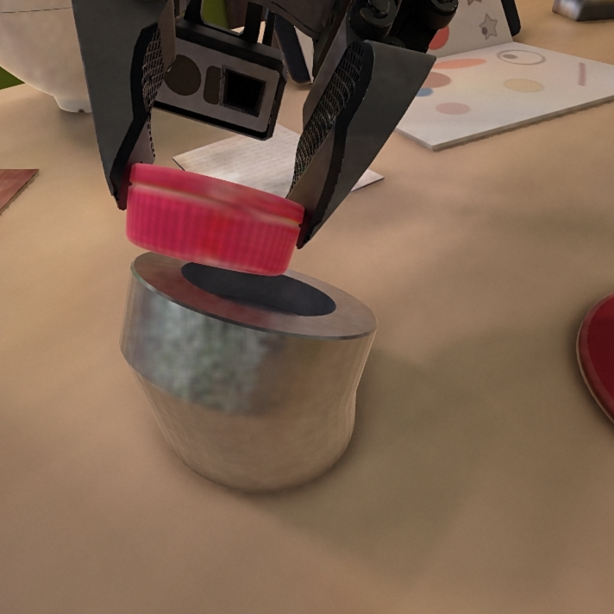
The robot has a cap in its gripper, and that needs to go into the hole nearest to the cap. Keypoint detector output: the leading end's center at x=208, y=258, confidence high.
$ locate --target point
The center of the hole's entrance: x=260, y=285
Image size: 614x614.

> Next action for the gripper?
Swing the cap's tail end 8° to the near side, pivoting on its leading end. Shift the cap 15 mm right and 5 mm to the far side. Then slide it straight in.
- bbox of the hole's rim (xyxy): [180, 260, 336, 316]
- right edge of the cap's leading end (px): x=284, y=275
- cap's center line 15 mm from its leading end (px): x=220, y=198
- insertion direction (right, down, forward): [-0.26, 0.92, 0.30]
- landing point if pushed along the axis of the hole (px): x=204, y=276
